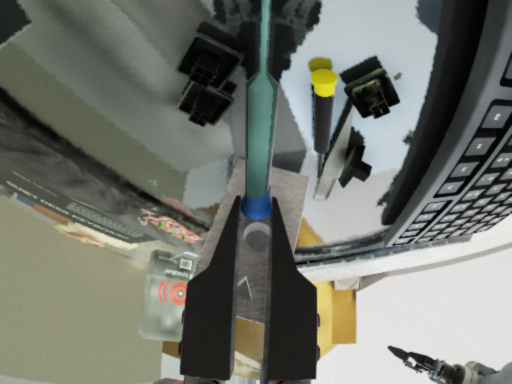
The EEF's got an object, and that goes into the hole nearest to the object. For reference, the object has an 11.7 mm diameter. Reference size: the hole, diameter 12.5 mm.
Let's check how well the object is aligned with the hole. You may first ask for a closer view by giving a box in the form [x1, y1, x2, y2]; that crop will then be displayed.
[100, 90, 300, 290]
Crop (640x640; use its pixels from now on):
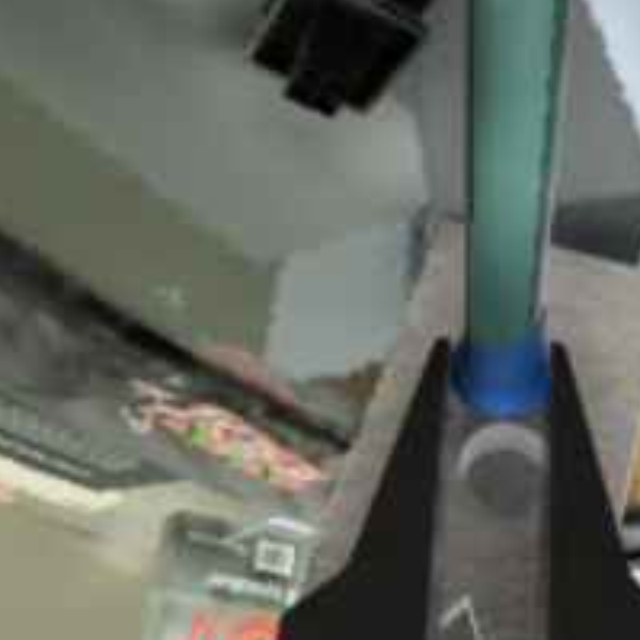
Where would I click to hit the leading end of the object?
(500, 378)
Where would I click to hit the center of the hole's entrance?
(505, 466)
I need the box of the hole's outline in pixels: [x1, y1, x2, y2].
[459, 422, 551, 511]
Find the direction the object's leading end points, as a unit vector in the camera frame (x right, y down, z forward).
[-0.03, 0.67, 0.74]
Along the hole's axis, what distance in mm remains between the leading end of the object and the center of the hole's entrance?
18.4 mm
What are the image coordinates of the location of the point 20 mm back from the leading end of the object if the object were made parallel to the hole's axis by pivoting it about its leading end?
(508, 288)
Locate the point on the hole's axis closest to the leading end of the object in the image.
(512, 416)
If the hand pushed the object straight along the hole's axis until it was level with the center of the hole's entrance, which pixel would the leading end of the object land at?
(496, 434)
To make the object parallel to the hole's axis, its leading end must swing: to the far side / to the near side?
far side
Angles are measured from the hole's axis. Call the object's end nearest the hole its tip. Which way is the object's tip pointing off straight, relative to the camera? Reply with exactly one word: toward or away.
toward
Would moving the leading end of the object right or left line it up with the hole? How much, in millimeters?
1.7 mm right
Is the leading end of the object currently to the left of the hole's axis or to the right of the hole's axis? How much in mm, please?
1.7 mm left
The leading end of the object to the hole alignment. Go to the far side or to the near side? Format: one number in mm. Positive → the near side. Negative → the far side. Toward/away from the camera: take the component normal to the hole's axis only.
4.4
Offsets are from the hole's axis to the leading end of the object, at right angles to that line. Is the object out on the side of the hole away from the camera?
Yes
